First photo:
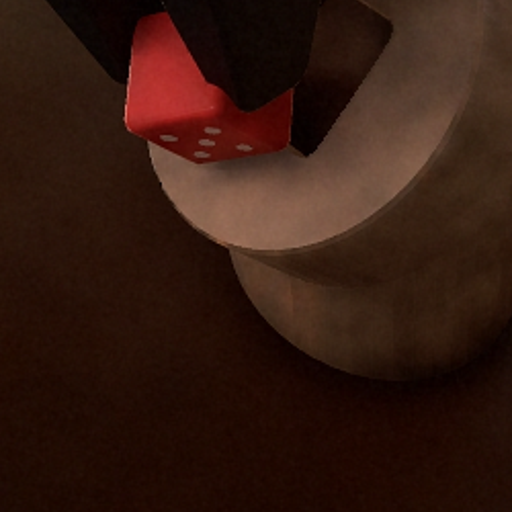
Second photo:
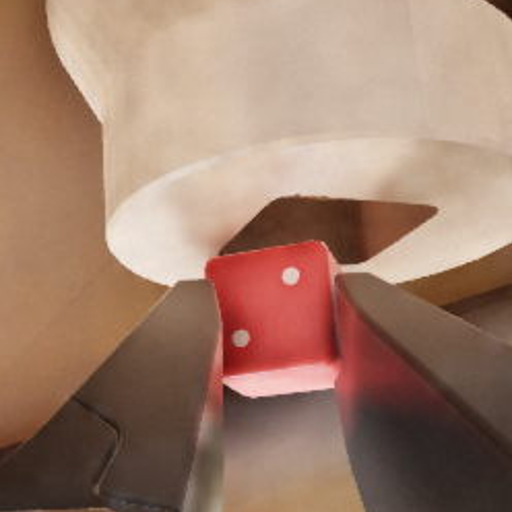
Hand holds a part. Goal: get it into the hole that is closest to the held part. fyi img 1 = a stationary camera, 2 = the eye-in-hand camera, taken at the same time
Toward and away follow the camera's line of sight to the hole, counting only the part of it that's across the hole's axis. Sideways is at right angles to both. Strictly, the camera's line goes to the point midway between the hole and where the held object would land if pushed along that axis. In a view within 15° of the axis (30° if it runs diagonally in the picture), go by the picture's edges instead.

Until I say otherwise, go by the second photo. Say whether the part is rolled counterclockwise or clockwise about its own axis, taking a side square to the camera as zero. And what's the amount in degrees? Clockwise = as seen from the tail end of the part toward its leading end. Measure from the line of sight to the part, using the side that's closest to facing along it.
counterclockwise, 12°

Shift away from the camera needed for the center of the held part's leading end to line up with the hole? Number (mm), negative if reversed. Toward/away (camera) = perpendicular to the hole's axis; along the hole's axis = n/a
-6.1

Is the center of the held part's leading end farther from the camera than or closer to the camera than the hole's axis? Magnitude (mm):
farther, 6.1 mm

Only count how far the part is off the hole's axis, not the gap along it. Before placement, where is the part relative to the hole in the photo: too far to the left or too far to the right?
It's too far to the left.

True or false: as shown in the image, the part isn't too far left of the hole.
False

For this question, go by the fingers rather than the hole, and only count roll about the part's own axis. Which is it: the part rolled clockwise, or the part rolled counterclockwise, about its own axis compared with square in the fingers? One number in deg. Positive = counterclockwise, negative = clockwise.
+19
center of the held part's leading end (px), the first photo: [248, 104]
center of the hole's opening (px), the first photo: [301, 58]
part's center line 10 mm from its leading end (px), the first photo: [196, 75]
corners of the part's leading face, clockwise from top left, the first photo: [205, 58], [302, 38], [294, 153], [195, 169]
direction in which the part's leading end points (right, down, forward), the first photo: [0.52, 0.28, 0.81]
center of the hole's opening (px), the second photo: [323, 233]
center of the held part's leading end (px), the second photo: [276, 263]
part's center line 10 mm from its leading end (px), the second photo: [284, 347]
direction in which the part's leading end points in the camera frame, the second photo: [-0.05, -0.95, 0.31]
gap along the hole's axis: 0.7 mm
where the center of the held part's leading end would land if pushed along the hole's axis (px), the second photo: [275, 257]
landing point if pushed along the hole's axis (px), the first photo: [252, 106]

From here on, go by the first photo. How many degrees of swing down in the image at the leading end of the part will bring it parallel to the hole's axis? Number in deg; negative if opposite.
0

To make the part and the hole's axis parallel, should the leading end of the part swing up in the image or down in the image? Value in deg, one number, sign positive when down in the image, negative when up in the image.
0
